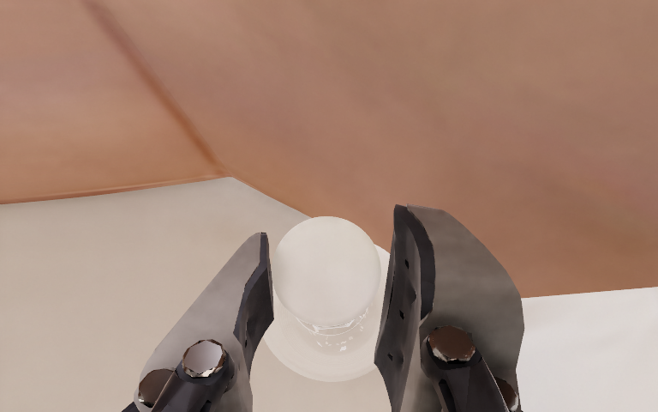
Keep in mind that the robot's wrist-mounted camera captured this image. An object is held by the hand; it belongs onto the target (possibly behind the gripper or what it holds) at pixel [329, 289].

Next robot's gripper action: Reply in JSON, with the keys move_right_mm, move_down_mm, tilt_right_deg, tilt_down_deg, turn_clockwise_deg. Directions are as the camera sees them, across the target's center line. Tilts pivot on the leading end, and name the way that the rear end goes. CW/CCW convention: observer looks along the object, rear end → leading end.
{"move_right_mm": 0.8, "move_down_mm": 4.4, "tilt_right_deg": 0, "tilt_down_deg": -1, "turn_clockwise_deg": 0}
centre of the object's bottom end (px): (326, 275)
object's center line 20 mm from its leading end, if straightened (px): (326, 267)
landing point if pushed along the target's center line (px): (326, 275)
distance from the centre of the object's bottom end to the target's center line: 0.0045 m
